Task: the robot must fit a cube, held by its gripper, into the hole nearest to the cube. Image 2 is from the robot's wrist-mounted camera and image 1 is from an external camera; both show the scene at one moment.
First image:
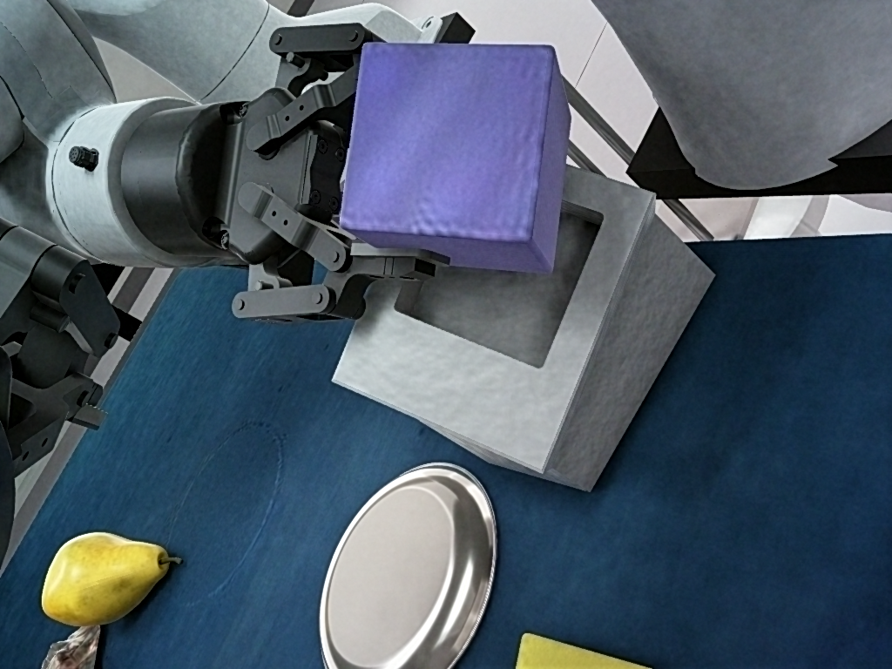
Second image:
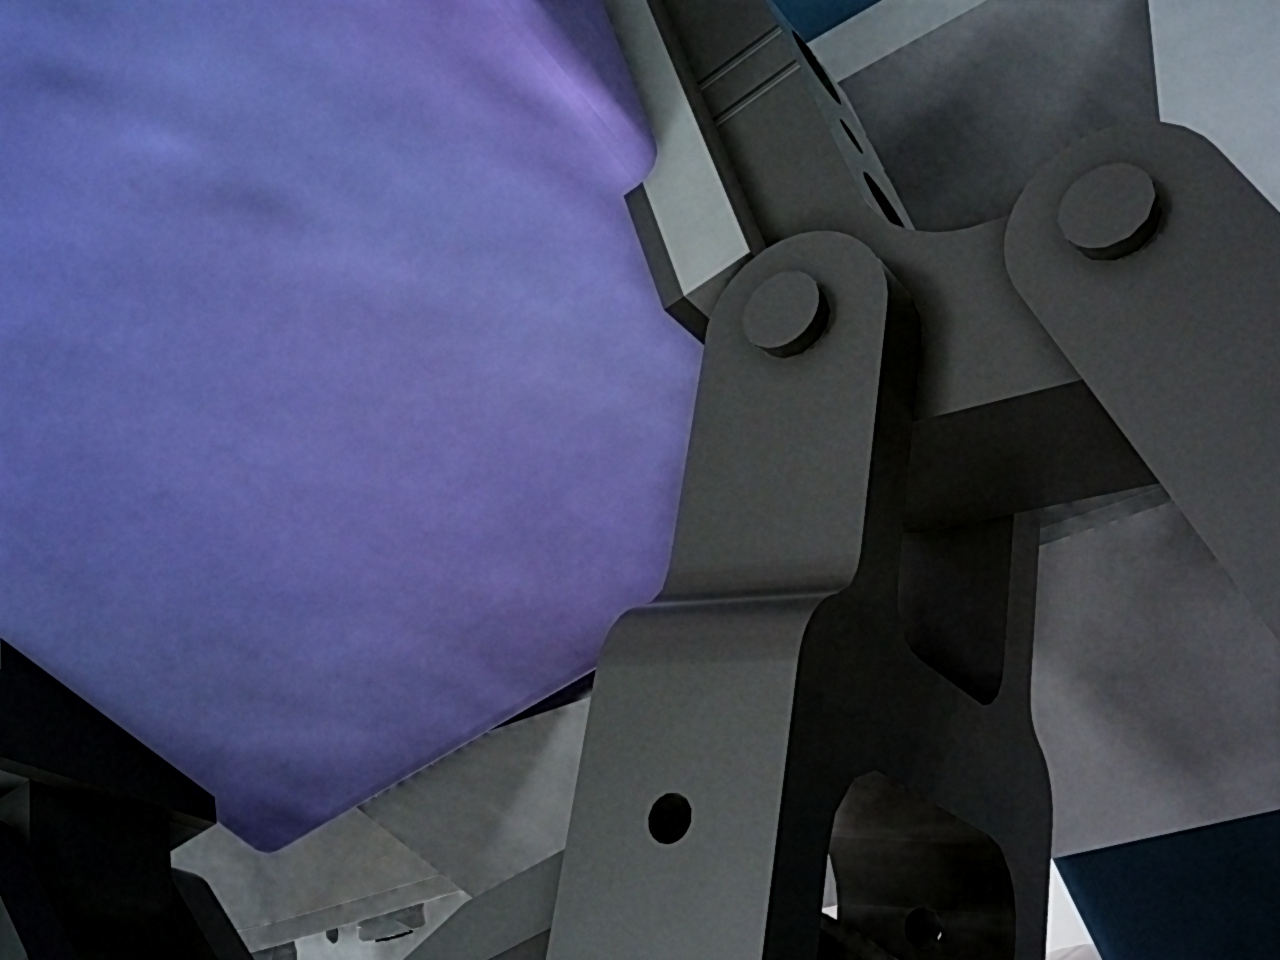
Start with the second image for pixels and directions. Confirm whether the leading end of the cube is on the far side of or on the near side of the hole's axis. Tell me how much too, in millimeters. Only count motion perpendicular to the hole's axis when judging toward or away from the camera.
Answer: Near side, 0.1 mm
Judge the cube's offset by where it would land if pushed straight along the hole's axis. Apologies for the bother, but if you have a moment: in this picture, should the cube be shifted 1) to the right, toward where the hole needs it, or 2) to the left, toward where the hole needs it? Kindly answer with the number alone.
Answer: 1
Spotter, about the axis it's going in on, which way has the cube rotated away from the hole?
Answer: Counterclockwise
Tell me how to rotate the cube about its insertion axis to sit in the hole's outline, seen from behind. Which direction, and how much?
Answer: Clockwise, 15.4 degrees
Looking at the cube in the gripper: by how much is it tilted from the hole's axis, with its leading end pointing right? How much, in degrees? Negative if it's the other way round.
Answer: -0.6
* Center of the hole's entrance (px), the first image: x=496, y=263
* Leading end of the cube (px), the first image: x=482, y=189
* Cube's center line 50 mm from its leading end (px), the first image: x=457, y=156
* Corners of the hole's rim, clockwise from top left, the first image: x=452, y=161, x=605, y=214, x=542, y=370, x=392, y=309
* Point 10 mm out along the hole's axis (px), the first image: x=492, y=259
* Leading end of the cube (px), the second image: x=567, y=460
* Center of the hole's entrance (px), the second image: x=821, y=254
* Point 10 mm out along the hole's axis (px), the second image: x=766, y=182
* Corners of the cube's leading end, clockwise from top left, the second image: x=357, y=440, x=811, y=131, x=920, y=493, x=262, y=870
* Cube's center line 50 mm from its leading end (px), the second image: x=215, y=86
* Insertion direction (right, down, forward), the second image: [0.60, 0.64, 0.48]
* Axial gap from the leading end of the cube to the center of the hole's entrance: 1.3 mm
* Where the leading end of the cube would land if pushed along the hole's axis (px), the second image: x=575, y=468
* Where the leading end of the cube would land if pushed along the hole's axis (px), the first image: x=483, y=190
